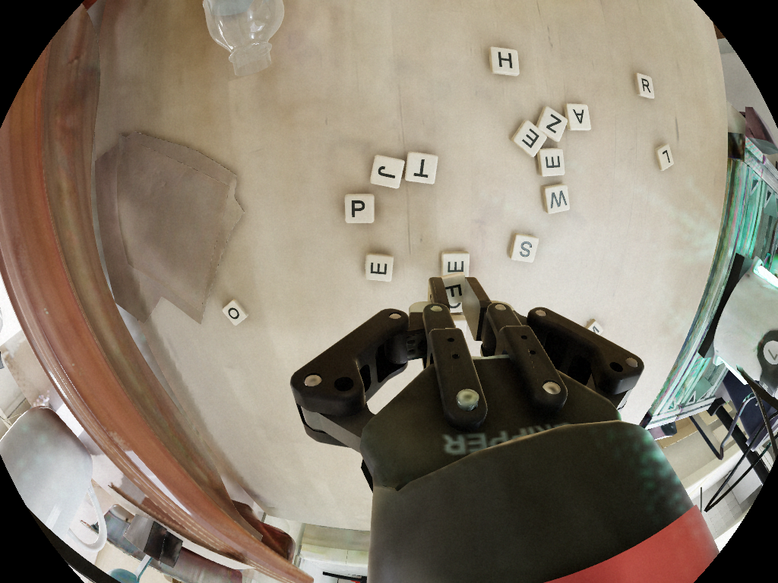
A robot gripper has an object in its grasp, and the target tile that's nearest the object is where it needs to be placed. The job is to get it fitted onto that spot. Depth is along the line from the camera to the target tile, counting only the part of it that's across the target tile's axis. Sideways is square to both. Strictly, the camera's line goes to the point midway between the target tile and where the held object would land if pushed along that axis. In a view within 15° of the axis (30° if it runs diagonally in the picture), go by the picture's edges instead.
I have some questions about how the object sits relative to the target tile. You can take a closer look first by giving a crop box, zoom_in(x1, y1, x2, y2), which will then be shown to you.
zoom_in(390, 230, 490, 330)
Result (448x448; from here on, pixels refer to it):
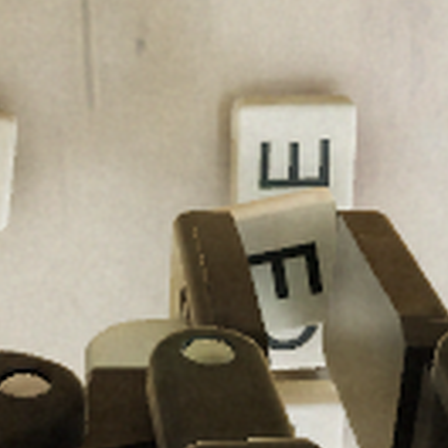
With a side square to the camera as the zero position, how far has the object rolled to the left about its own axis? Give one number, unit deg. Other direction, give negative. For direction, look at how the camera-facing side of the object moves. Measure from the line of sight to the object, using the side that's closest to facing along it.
-5.6
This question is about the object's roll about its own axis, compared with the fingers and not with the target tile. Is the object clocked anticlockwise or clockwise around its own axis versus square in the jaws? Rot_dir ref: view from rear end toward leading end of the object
Anticlockwise
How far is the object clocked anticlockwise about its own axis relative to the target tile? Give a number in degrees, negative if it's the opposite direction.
11.2
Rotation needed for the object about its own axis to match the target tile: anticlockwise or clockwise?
Clockwise
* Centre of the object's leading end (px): (270, 259)
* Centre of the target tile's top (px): (296, 162)
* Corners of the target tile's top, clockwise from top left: (235, 105), (358, 102), (353, 217), (234, 221)
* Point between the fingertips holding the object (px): (273, 276)
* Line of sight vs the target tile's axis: 22.8 degrees
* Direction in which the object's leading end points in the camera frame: [0.03, -0.51, 0.86]
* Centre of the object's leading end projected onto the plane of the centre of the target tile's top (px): (244, 179)
